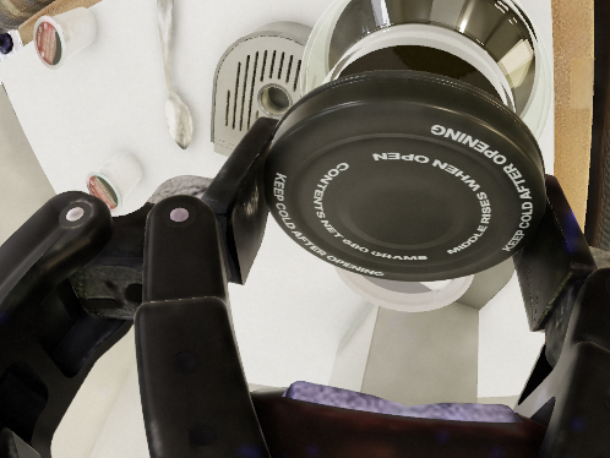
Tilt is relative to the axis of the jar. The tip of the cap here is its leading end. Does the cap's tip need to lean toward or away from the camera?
It needs to lean away from the camera.
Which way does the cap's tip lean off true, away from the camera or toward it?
Toward
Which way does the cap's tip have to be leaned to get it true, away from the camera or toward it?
Away
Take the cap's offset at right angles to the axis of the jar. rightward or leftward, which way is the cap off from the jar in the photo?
rightward
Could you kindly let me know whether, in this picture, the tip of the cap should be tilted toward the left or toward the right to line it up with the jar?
The tip should be tilted toward the right.
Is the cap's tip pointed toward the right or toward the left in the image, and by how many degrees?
Toward the left, 5°
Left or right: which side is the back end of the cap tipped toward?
Right
